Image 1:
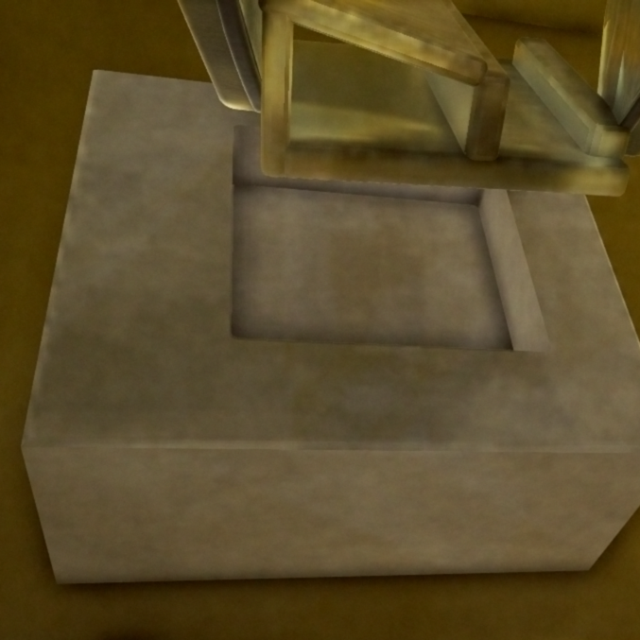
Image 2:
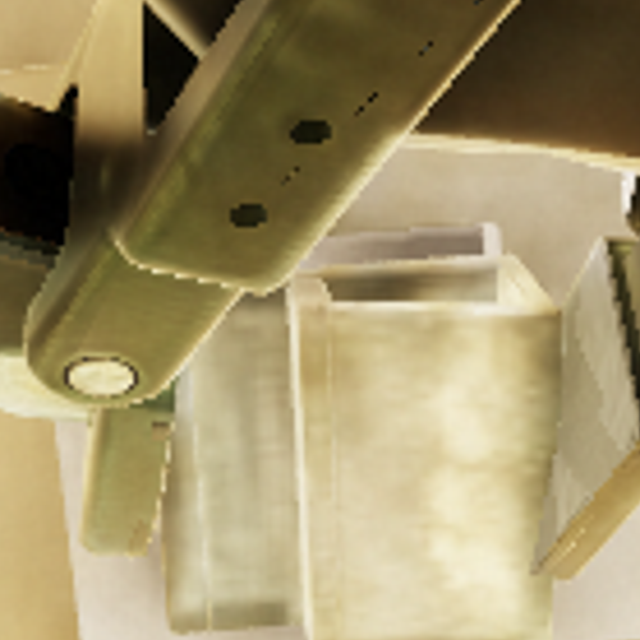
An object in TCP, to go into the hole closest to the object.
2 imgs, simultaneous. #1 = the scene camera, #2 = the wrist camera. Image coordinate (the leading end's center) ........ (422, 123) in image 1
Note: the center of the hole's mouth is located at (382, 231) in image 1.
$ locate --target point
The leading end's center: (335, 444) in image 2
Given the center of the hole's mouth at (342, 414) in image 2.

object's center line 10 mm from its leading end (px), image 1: (432, 45)
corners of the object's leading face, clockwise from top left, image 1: (260, 63), (532, 86), (625, 199), (260, 179)
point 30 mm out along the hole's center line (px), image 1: (425, 45)
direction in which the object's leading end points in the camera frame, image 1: [-0.13, 0.81, 0.57]
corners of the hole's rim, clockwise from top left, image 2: (151, 253), (498, 223), (520, 571), (188, 600)
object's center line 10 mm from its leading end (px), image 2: (348, 482)
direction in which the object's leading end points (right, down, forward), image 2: [0.01, -0.53, 0.85]
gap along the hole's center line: 18.6 mm
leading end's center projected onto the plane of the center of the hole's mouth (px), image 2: (325, 420)
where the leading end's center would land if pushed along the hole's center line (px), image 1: (396, 229)

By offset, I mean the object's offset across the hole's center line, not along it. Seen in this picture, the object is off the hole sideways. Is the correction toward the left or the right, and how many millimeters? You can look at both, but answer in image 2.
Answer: Toward the right, 2.1 mm

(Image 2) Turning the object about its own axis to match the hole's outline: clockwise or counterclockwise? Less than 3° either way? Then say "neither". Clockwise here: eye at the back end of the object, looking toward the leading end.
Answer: neither

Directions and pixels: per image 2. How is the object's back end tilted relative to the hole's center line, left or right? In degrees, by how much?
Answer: 5° right

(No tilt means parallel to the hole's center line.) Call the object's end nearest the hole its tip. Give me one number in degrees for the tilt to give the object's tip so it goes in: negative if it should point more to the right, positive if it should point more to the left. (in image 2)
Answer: -5°

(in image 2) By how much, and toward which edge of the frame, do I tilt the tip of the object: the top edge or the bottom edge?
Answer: 15° toward the bottom edge

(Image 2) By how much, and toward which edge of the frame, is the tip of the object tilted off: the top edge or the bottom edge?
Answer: 15° toward the top edge

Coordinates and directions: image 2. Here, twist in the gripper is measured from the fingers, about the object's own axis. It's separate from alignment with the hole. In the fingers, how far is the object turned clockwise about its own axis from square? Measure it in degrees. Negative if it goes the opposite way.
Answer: -10

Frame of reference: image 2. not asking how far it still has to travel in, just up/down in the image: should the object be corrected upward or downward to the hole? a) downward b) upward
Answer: b

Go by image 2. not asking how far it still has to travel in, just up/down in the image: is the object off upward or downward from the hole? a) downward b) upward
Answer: a
